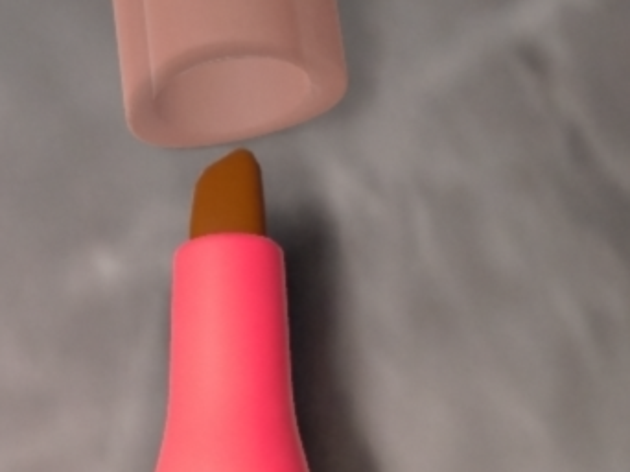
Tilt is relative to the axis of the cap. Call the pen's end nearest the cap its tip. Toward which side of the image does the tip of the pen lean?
Right

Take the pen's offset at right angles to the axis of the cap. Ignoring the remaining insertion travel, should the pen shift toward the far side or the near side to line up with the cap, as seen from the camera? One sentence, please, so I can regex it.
It should shift toward the far side.

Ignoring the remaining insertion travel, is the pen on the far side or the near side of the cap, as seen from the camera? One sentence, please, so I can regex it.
It is on the near side.

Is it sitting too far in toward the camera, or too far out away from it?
Too far in toward the camera
